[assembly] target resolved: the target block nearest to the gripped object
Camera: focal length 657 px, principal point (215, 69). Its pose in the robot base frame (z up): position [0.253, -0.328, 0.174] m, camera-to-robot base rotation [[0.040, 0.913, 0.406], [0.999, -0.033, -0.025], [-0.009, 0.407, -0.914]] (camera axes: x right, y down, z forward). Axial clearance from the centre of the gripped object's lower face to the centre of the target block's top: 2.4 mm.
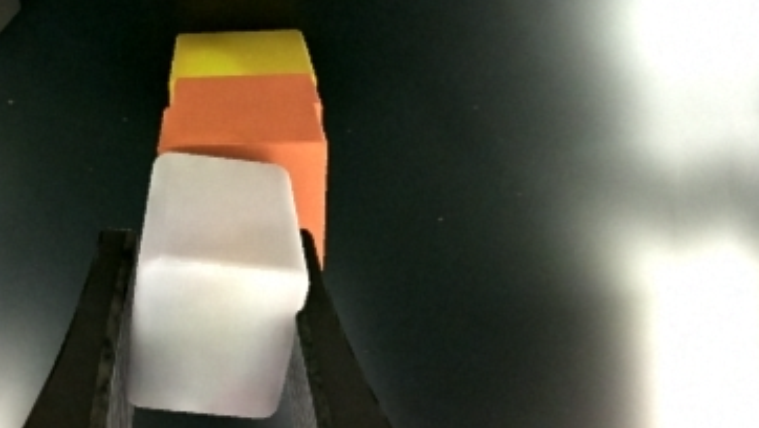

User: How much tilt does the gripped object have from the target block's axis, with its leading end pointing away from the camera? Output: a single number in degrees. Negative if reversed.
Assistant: 0

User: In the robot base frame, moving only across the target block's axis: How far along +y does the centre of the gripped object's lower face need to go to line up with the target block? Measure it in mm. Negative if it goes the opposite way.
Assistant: +6.4

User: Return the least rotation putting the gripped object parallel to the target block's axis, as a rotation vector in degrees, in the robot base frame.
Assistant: [1, 0, 0]
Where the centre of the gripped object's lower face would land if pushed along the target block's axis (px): (212, 216)

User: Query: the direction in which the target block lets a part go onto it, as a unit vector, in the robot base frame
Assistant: [0.00, 0.00, -1.00]

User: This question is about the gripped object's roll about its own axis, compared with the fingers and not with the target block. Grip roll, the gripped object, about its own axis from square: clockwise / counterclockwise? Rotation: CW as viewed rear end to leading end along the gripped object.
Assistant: Clockwise

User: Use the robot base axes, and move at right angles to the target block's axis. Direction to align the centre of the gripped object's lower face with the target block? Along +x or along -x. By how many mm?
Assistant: 0.4 mm +x
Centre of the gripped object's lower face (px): (212, 223)
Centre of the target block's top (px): (244, 217)
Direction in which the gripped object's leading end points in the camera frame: [0.00, -0.41, 0.91]

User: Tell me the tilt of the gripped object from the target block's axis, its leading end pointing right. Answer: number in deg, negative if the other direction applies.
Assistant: -1
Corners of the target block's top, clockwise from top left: (156, 145), (328, 139), (323, 282), (168, 286)

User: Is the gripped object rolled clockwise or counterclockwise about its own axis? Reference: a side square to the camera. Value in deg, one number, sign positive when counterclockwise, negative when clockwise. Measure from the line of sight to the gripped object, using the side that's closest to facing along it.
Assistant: -7

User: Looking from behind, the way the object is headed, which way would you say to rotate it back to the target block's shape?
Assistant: Counterclockwise.

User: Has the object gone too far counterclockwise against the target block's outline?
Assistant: No

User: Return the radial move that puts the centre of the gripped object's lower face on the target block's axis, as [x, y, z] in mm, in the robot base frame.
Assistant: [0.4, 6.4, 0.0]
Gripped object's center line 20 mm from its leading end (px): (212, 295)
